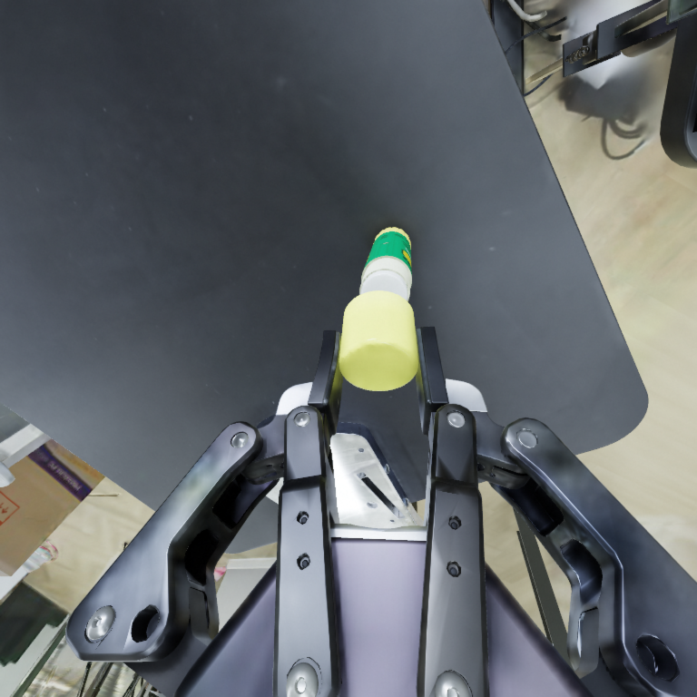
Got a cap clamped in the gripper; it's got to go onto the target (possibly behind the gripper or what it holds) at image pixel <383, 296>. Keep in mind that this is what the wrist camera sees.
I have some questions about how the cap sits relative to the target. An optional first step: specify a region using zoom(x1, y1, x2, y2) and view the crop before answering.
zoom(300, 240, 460, 400)
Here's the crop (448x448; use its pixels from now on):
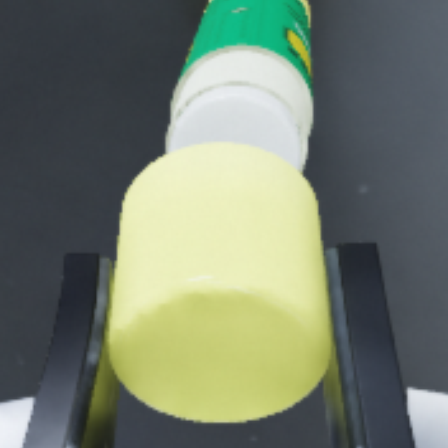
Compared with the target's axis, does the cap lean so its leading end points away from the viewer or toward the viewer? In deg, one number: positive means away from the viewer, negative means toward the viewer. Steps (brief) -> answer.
If it were straight, the cap would be seen about 26° from end-on
It's seen about 41° from end-on
Its rear end leans 41 - 26 = 15° away from the viewer, so its leading end points toward the viewer
So: -15
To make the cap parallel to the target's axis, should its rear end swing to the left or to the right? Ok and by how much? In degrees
6 deg left
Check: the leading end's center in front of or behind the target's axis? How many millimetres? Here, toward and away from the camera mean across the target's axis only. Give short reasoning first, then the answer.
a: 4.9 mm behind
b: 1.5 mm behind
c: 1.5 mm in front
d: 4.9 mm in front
Leading end at (218, 220), target at (233, 159)
Gap along the axis ≈ 29.9 mm
Pushed straight on, it lands at (230, 151)
Its miss has a component of 7.3 px toward the viewer
Scale that way ≈ 5.02 px/mm
Offset = 7.3 / 5.02 = 1.5 mm
So: c
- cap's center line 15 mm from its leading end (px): (218, 288)
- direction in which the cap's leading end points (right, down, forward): [0.07, -0.73, 0.68]
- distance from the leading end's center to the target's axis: 1.6 mm
